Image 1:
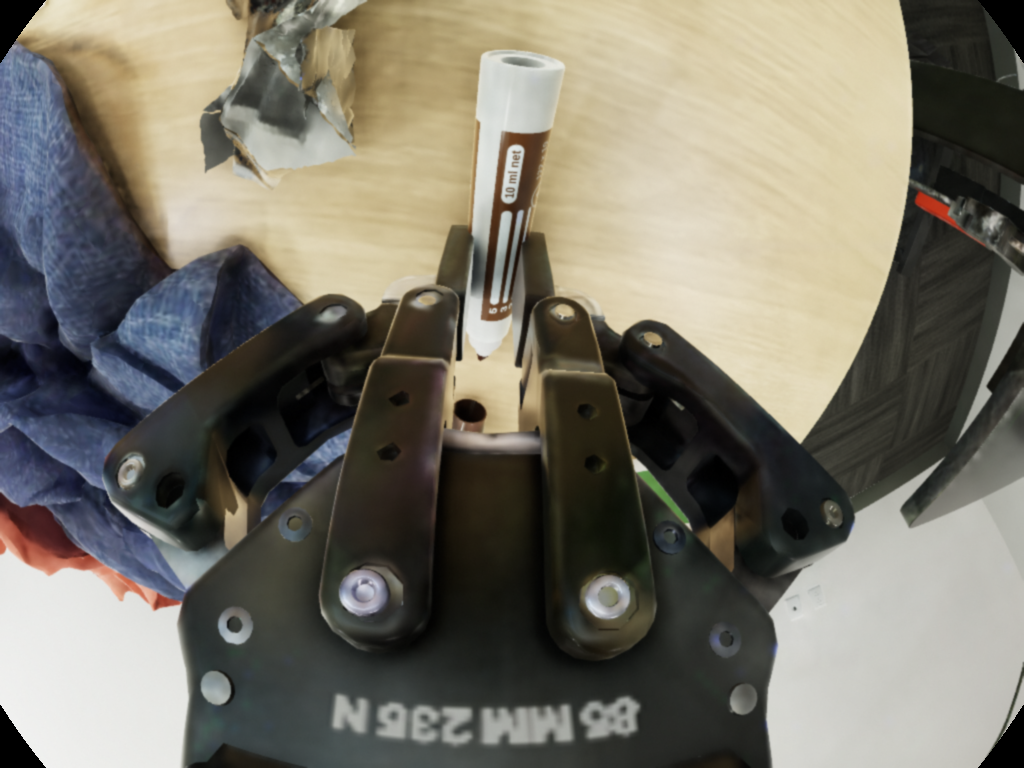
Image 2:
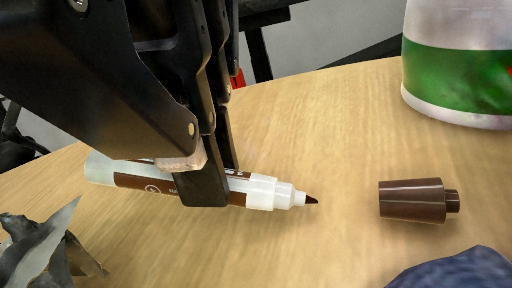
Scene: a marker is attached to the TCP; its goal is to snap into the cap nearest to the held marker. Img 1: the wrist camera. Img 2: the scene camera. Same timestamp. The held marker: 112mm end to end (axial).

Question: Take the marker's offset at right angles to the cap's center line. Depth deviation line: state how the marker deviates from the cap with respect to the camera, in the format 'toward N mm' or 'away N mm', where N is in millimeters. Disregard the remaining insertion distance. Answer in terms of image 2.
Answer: away 2 mm

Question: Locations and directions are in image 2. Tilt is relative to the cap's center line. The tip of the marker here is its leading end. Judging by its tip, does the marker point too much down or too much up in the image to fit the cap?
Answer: down

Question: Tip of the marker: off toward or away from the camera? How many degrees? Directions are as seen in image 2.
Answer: Away, 17°

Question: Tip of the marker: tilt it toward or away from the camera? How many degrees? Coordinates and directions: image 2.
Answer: Toward, 17°

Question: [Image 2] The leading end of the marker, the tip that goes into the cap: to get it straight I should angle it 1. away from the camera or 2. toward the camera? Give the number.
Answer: 2

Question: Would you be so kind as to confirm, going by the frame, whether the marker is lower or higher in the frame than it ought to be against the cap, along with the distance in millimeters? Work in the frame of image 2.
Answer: Lower, 2 mm

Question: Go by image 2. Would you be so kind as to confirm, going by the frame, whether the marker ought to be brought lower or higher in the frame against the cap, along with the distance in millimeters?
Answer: Higher, 2 mm
